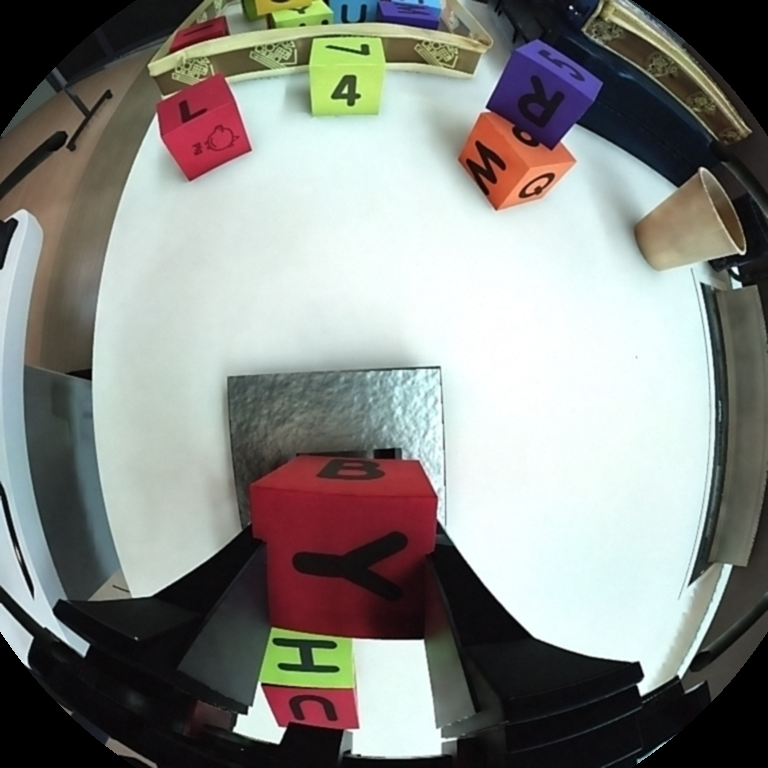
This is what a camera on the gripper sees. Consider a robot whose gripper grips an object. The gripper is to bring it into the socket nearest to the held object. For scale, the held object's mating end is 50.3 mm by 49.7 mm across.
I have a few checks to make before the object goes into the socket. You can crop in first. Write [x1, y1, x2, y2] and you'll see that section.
[230, 350, 500, 620]
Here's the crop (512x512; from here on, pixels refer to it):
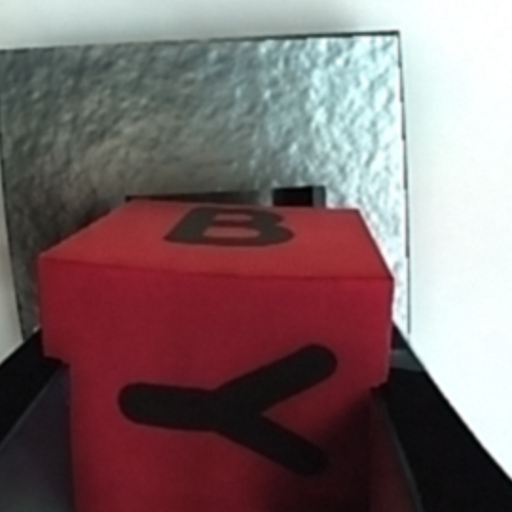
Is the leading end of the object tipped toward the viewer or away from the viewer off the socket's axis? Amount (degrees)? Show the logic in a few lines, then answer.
If it were straight, the object would be seen about 21° from end-on
It's seen about 21° from end-on
Its rear end leans 21 - 21 = 0°
Final answer: 0°
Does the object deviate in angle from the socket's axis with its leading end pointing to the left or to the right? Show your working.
Leading end at (242, 311)
50 mm back along its center line: (211, 425)
If it were straight, that would be at (254, 427)
The difference has a component of 42.6 px to the left
At about 6.84 px/mm, that's 42.6 / 6.84 = 6.2 mm
Its rear end leans asin(6.2 / 50) = 7° that way, so its leading end points to the right
Final answer: right
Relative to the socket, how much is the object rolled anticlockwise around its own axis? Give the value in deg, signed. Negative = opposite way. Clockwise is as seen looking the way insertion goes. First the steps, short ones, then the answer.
Across its leading end, its midline runs from (133, 303) to (354, 314)
Matched to the socket, that would run from (134, 311) to (354, 305)
So it's rolled about 5° clockwise
Final answer: -5
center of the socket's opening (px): (224, 294)
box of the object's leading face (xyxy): [132, 198, 359, 408]
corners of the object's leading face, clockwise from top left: (132, 198), (359, 207), (348, 408), (138, 395)
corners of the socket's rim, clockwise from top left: (108, 196), (325, 184), (334, 376), (131, 388)
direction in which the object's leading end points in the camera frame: [0.01, 0.05, 1.00]
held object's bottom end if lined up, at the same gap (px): (224, 307)
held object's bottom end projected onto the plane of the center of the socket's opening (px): (241, 297)
